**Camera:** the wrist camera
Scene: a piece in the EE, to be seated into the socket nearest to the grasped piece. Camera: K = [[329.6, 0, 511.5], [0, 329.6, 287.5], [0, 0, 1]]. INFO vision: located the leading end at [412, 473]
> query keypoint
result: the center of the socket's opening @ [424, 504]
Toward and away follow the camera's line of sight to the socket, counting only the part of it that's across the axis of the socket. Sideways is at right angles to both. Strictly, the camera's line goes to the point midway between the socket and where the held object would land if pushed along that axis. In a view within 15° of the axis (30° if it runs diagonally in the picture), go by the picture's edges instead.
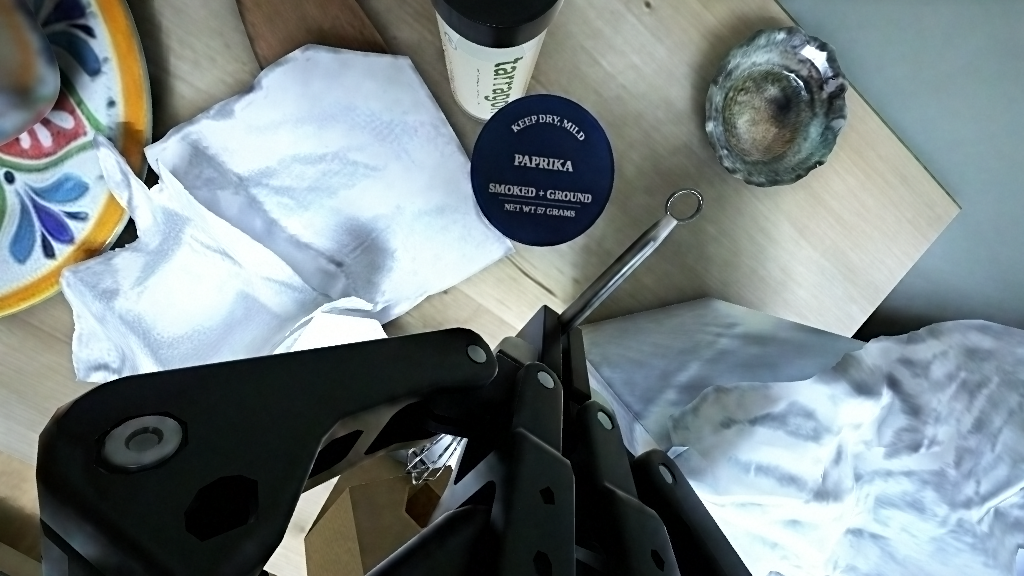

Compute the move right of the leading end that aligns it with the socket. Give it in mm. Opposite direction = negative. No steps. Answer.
14.5
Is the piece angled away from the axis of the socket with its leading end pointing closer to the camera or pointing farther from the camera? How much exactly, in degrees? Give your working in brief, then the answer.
Leading end at [412, 473]
50 mm back along its center line: [463, 424]
If it were straight, that would be at [469, 413]
The difference has a component of 11.1 px closer to the camera
At about 1.44 px/mm, that's 11.1 / 1.44 = 7.7 mm
Its tail end leans asin(7.7 / 50) = 9° that way, so its leading end points farther from the camera
Answer: farther, 9°
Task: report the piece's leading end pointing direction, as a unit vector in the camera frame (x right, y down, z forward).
[-0.58, 0.69, 0.44]
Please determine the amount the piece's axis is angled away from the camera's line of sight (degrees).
33°
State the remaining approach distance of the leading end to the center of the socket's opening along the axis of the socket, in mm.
4.7 mm
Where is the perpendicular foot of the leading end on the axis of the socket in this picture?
[429, 499]
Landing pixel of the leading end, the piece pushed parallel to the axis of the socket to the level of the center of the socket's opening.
[408, 479]
